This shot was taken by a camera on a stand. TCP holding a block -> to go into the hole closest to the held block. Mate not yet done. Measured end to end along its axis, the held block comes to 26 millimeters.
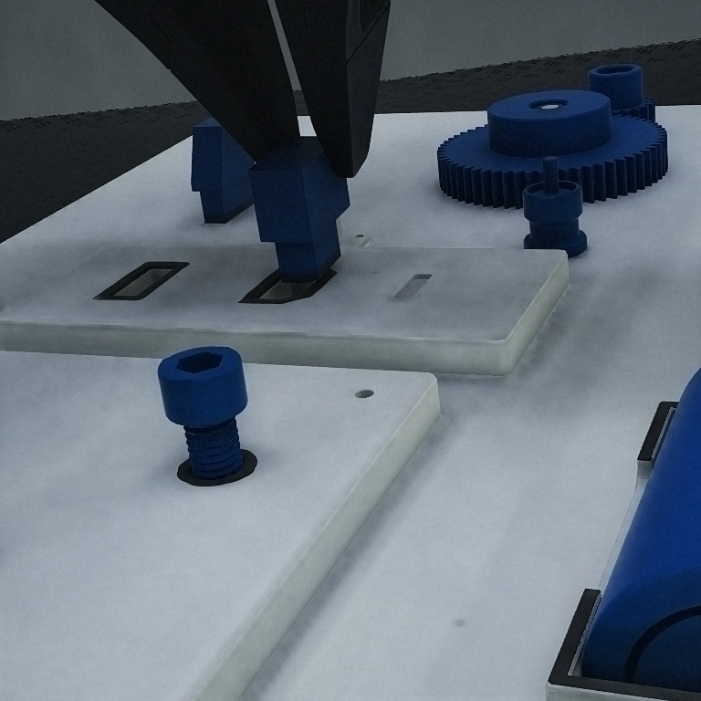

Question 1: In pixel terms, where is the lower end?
(313, 266)

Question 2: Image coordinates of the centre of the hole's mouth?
(291, 283)

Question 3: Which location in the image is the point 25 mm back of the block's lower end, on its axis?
(295, 156)

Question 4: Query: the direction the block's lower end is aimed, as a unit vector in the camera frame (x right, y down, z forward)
[0.13, 0.89, 0.44]

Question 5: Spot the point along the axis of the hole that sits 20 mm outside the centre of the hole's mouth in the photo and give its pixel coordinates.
(279, 194)

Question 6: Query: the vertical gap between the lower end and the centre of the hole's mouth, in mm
2 mm

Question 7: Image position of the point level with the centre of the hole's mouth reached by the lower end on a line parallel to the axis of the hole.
(314, 275)

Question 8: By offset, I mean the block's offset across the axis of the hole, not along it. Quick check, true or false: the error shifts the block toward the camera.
False

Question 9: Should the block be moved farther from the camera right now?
No

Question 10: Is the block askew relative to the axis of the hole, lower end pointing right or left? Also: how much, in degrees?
Right, 1°

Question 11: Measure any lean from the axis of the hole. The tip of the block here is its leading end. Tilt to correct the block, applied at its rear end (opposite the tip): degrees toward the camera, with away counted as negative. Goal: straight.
-4°

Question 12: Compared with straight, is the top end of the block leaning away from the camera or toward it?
Toward

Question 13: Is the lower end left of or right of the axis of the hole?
Right

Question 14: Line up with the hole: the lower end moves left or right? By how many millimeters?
Left, 5 mm
